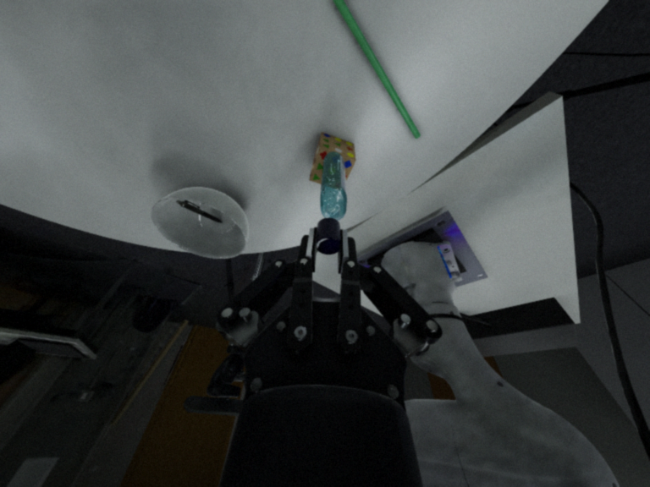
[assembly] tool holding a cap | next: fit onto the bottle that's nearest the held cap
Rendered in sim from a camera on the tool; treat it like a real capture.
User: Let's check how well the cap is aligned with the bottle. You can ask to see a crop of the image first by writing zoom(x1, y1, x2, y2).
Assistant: zoom(270, 170, 370, 270)
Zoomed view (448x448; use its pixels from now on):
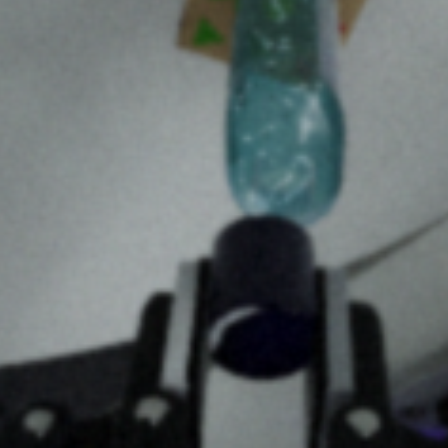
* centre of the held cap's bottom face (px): [263, 253]
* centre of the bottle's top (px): [282, 166]
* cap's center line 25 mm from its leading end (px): [263, 339]
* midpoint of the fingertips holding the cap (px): [264, 298]
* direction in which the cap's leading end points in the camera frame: [0.01, -0.74, 0.68]
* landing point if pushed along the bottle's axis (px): [266, 141]

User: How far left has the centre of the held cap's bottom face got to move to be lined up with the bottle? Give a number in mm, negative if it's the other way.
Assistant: -4

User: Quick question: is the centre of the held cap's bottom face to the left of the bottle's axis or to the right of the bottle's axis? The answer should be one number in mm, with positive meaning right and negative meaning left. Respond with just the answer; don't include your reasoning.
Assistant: -4

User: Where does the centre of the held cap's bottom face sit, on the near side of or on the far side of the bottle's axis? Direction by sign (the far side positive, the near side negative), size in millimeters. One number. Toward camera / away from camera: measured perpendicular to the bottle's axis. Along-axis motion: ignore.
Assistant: -8

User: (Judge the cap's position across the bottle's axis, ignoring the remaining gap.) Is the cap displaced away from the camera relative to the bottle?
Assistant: No
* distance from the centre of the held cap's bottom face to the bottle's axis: 9 mm
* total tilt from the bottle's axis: 2 degrees
